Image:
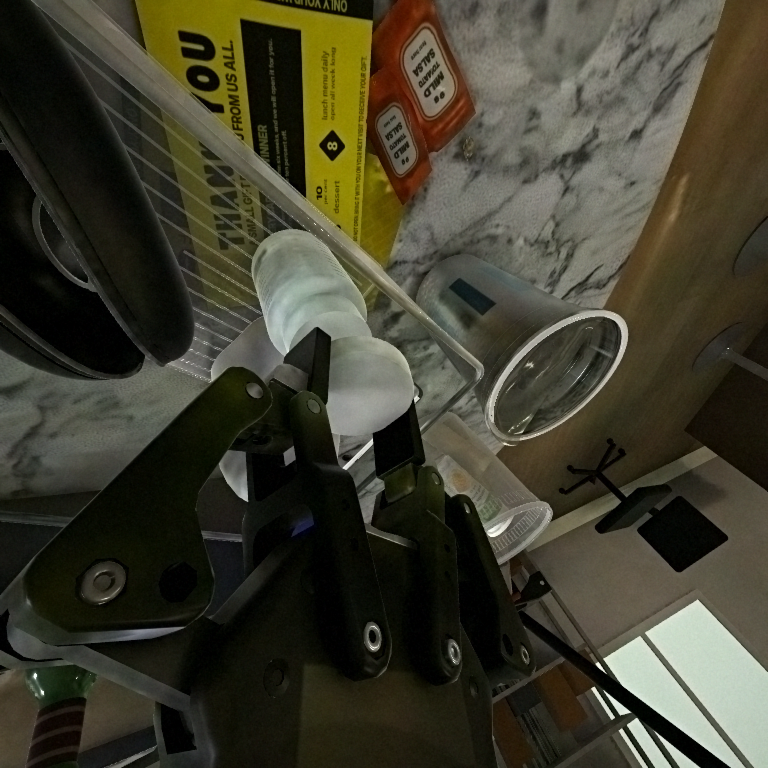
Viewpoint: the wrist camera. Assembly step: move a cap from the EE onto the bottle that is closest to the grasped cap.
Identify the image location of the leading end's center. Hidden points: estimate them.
(355, 381)
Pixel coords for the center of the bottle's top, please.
(332, 350)
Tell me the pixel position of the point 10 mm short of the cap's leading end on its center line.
(357, 397)
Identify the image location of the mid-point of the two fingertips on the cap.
(353, 374)
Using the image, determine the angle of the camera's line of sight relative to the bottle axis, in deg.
38 degrees
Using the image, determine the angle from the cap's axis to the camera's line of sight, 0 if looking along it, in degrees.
41 degrees
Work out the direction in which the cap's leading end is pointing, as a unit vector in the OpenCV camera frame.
[-0.13, -0.66, 0.74]
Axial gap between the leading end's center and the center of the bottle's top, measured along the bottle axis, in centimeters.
2.59 cm
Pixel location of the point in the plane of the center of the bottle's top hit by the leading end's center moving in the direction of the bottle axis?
(337, 347)
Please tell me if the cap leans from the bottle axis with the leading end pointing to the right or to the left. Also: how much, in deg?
Right, 14 degrees
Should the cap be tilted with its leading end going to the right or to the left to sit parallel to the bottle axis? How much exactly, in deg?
Left, 14 degrees
